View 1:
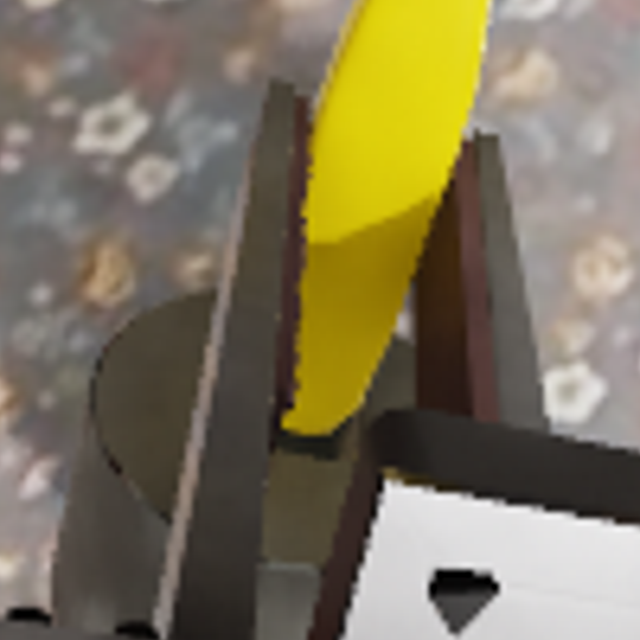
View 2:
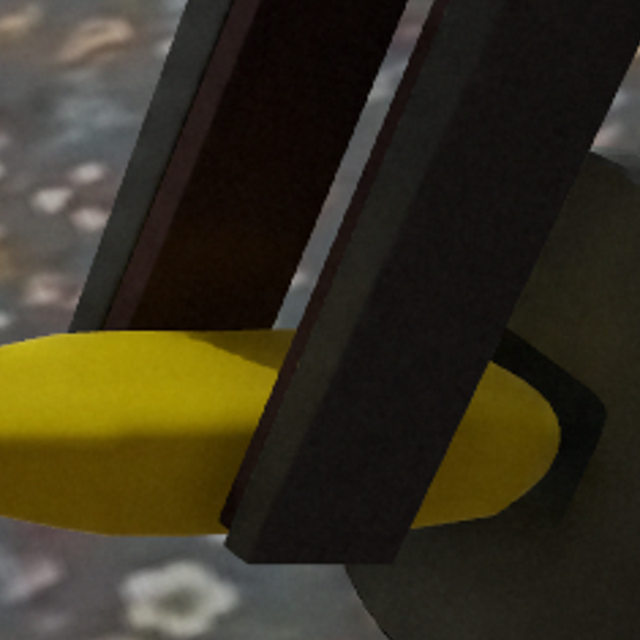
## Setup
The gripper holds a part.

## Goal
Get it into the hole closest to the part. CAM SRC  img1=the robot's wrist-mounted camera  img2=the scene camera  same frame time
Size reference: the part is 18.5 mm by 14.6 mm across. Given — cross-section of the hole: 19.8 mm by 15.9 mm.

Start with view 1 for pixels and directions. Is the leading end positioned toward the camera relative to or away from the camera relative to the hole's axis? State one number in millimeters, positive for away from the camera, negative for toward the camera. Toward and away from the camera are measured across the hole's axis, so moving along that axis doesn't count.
0.1

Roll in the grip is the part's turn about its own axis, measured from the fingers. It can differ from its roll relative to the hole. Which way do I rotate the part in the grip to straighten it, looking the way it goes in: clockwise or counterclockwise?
counterclockwise

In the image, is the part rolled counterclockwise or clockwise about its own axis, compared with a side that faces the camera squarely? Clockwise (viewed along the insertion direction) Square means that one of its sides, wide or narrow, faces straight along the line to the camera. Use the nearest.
counterclockwise
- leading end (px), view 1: (294, 407)
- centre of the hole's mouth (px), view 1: (293, 414)
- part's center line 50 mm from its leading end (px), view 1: (386, 129)
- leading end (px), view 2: (511, 427)
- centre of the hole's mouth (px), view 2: (518, 425)
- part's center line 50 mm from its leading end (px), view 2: (161, 433)
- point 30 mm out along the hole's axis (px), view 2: (318, 425)
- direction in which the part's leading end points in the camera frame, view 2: [0.66, 0.02, 0.75]
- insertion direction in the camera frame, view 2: [0.66, 0.02, 0.75]
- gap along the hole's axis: 1.3 mm
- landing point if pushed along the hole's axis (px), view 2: (519, 427)
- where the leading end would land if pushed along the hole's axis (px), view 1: (292, 413)
